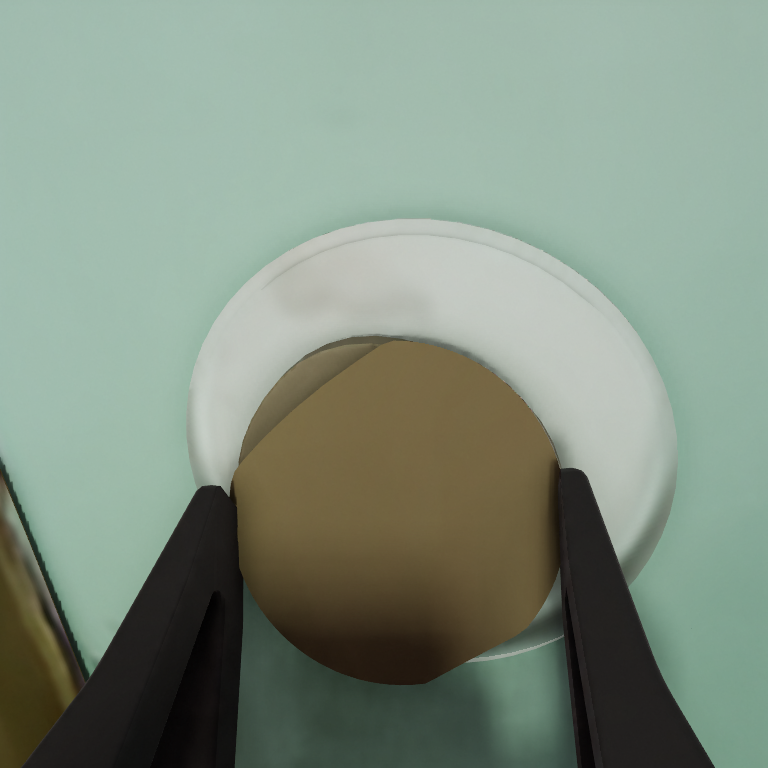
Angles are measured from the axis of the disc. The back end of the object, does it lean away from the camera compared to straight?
No
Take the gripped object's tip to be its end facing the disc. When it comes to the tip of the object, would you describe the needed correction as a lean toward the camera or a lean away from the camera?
Toward
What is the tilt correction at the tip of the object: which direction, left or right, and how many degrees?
Left, 8°
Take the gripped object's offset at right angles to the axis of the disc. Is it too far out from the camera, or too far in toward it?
Too far in toward the camera, 3.5 mm.
